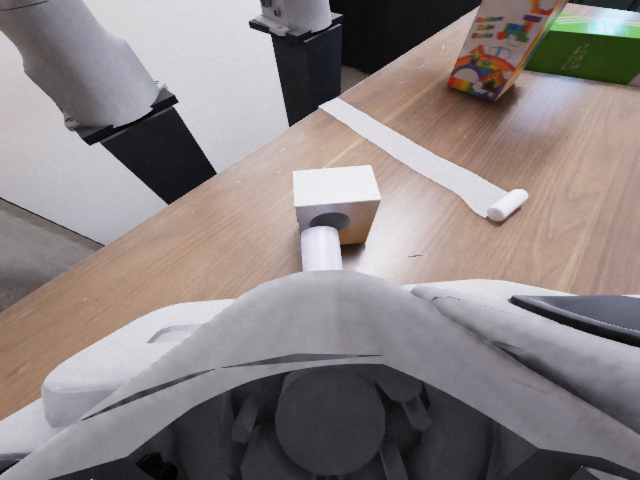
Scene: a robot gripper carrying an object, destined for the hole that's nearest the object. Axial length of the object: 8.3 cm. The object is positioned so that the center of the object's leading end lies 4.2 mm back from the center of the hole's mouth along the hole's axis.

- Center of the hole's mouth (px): [329, 223]
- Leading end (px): [319, 233]
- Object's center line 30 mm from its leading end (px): [322, 263]
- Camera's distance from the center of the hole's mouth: 19.1 cm
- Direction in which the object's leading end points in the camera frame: [-0.09, -0.90, 0.42]
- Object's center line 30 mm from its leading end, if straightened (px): [322, 262]
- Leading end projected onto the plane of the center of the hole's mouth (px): [318, 229]
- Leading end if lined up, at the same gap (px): [330, 227]

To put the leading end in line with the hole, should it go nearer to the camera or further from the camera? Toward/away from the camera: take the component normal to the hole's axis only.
Nearer

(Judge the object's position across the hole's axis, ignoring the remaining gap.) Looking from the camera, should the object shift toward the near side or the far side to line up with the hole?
Near side

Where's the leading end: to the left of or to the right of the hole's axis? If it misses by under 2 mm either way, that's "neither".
Left

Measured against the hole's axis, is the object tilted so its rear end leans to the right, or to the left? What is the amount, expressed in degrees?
Left, 1°
